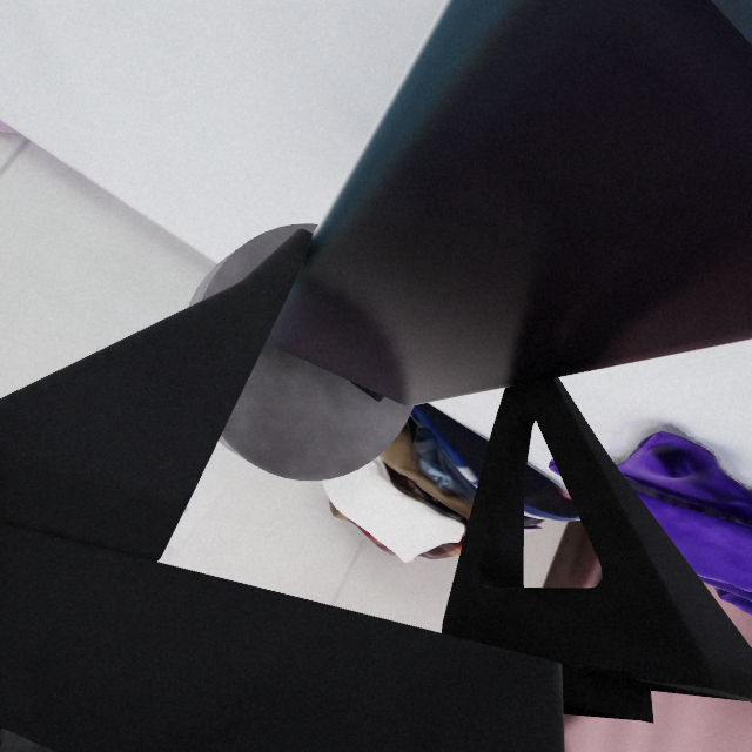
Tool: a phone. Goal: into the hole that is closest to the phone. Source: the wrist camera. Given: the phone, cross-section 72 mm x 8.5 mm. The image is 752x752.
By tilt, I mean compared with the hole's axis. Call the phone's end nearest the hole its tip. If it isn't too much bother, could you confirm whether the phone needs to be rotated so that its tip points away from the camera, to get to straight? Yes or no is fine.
No
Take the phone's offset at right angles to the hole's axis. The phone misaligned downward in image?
Yes
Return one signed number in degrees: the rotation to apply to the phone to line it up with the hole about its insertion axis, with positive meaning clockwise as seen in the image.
7
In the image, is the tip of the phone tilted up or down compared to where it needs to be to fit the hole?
down
